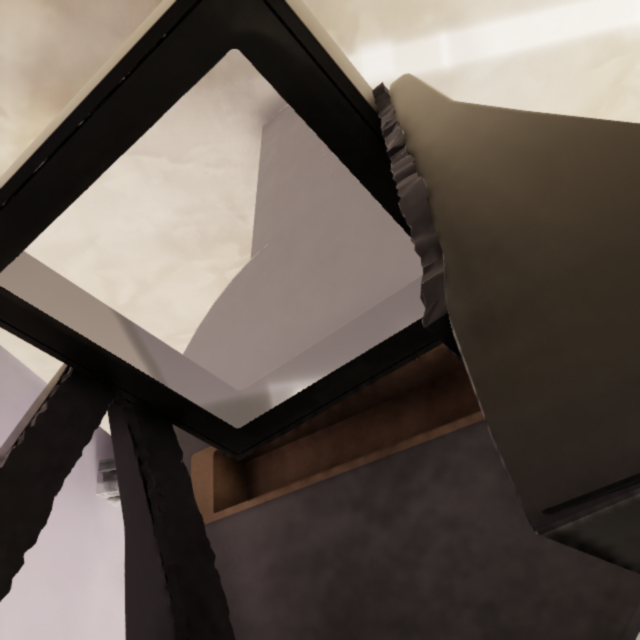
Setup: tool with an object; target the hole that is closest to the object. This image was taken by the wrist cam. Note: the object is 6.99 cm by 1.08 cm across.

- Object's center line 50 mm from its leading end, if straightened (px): (165, 253)
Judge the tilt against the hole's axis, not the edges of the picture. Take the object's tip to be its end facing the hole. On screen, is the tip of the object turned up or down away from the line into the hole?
down
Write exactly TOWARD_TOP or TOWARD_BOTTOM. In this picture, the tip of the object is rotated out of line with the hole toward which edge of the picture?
TOWARD_BOTTOM
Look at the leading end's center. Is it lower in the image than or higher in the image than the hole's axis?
Higher
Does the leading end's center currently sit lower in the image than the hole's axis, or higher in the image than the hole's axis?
Higher
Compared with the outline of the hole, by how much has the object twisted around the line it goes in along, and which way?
Anticlockwise, 6°.
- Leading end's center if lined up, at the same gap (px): (299, 418)
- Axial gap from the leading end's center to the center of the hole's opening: 11.0 mm
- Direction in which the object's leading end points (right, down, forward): [0.64, 0.53, 0.55]
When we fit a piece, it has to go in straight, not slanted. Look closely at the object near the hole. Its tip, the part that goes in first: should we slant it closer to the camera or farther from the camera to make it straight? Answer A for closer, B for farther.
B
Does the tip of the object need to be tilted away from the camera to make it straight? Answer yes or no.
yes
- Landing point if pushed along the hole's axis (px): (390, 385)
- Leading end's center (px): (361, 368)
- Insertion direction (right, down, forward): [0.62, 0.39, 0.68]
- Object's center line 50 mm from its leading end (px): (168, 212)
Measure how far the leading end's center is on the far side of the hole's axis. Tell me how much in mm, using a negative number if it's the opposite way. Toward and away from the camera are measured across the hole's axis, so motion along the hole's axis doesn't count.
-9.5
